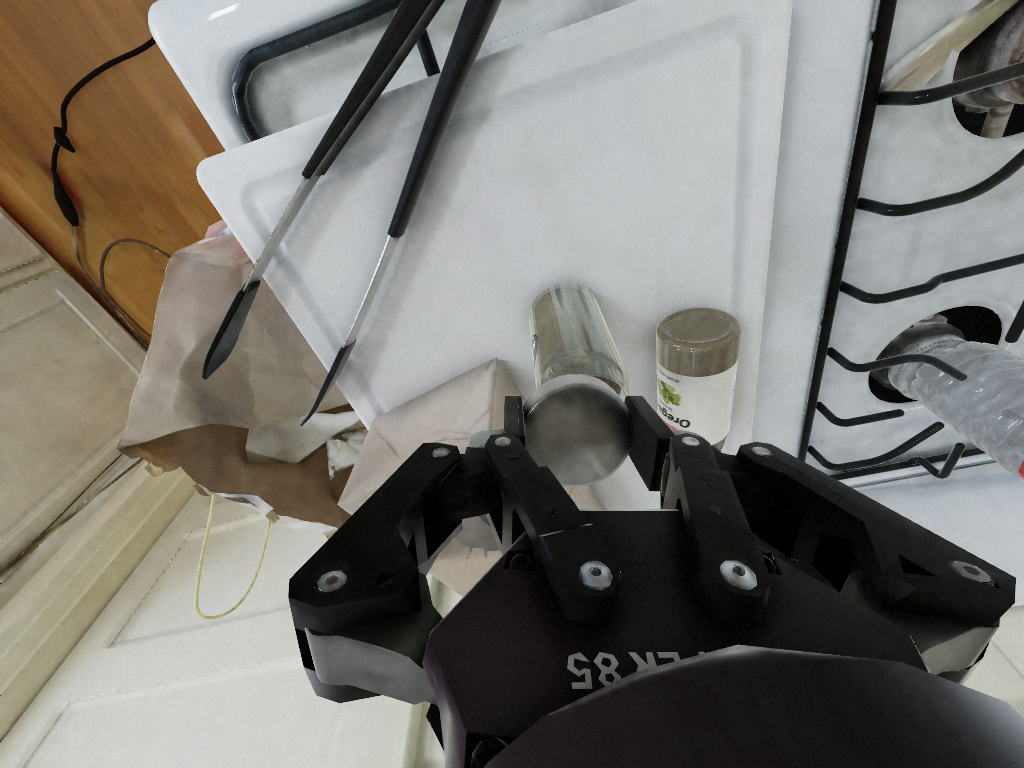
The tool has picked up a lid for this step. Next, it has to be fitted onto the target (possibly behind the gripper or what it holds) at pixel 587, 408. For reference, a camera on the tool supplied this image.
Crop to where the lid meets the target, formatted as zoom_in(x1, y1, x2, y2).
zoom_in(430, 330, 660, 560)
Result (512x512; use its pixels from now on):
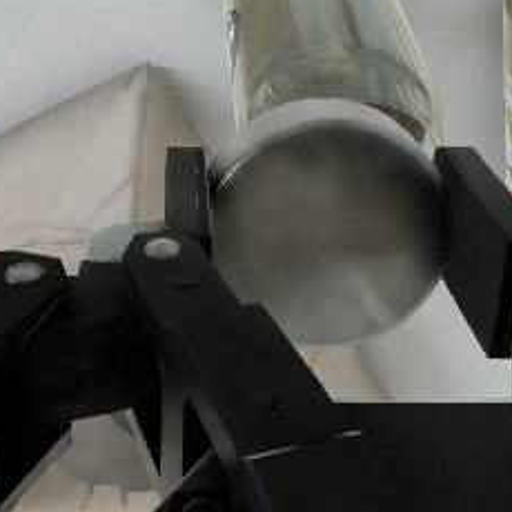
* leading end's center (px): (316, 211)
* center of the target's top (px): (350, 175)
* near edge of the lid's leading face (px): (286, 101)
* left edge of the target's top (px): (254, 195)
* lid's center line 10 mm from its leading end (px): (326, 233)
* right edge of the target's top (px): (448, 154)
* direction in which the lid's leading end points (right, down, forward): [-0.03, -0.29, 0.96]
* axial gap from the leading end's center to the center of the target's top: 11.6 mm
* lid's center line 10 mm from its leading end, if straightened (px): (324, 249)
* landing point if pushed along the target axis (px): (308, 171)
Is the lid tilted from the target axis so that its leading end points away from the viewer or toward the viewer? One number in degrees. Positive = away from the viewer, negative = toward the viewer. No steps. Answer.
19
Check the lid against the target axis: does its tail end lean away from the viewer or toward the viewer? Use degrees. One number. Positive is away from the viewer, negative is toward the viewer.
-19
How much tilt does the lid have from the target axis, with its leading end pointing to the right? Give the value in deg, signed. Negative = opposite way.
-6
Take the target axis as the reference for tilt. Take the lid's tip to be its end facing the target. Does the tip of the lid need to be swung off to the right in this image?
Yes.
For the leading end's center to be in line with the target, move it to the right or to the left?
right
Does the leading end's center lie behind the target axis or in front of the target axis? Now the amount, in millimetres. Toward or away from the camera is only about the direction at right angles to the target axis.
3.2 mm in front
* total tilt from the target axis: 20°
